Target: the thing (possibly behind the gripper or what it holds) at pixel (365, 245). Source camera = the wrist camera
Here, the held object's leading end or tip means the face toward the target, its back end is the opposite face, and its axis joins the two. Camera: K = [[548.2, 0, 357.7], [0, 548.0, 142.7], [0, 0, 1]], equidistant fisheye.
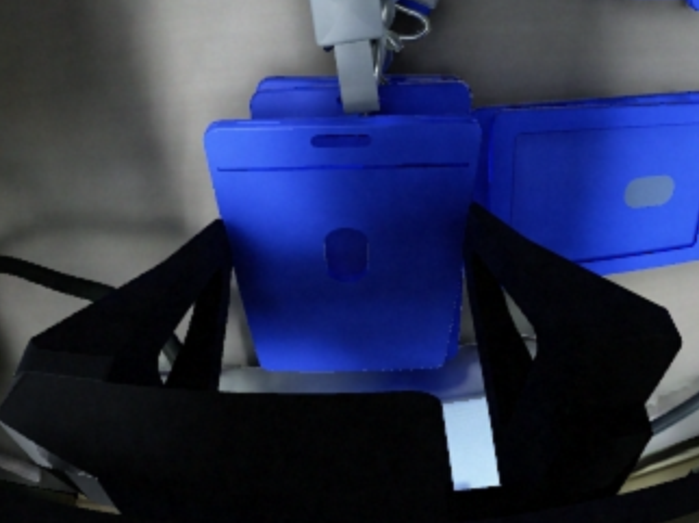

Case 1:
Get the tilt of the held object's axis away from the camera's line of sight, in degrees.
48
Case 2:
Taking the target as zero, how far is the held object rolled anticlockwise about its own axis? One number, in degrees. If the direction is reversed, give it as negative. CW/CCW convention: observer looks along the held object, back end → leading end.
-1
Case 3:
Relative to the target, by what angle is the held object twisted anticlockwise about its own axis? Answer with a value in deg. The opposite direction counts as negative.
-1
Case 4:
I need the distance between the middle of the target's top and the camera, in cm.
18.7 cm
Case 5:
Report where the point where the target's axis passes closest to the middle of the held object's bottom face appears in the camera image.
[368, 275]
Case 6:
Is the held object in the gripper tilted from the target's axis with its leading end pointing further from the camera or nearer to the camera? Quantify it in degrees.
17° nearer
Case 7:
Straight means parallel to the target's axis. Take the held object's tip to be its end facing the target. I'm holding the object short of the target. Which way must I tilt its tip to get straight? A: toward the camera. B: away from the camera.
B
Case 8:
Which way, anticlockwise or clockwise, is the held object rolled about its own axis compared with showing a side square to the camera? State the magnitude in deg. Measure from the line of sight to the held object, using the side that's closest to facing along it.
2° anticlockwise
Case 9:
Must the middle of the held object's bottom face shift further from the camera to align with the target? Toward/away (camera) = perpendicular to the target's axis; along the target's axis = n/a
yes
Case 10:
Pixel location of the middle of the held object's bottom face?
[347, 267]
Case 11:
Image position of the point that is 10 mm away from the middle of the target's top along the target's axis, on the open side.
[367, 260]
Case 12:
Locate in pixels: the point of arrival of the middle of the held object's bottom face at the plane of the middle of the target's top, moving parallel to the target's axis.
[347, 238]
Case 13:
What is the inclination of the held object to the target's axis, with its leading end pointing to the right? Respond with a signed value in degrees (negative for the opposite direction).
1
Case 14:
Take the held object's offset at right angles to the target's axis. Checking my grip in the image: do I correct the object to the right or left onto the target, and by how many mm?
Right, 6.2 mm
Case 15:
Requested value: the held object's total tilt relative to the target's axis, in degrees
17
